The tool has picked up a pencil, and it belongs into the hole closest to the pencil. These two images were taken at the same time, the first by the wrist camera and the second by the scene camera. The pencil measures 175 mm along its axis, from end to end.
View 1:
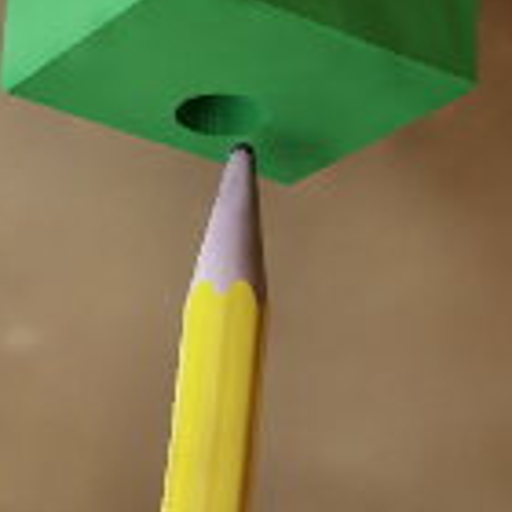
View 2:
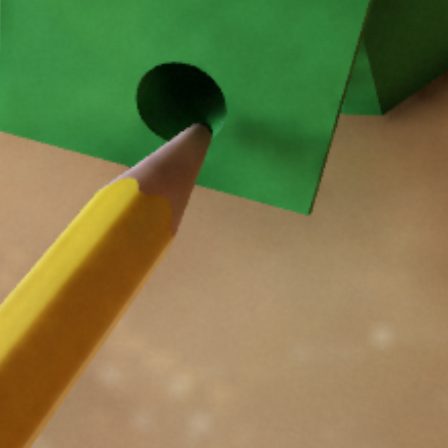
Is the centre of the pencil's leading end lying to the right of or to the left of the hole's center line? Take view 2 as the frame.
right
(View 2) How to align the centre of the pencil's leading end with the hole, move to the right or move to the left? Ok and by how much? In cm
left, 0.28 cm
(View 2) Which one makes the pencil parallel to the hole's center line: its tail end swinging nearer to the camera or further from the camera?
further
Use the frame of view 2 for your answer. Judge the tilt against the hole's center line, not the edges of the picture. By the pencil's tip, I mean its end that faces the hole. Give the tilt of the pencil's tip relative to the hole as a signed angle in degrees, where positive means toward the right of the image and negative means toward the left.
+9°
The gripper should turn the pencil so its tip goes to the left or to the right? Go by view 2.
So the tip goes to the left.
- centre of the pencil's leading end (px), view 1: (243, 144)
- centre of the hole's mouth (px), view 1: (222, 115)
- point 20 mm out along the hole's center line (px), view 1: (213, 331)
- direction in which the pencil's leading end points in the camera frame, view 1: [0.08, -0.86, 0.50]
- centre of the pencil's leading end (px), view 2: (205, 128)
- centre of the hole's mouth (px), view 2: (181, 105)
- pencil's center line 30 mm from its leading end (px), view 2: (52, 326)
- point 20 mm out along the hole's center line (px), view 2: (118, 250)
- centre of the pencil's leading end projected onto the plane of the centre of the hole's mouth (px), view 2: (209, 117)
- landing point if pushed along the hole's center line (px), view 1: (244, 126)
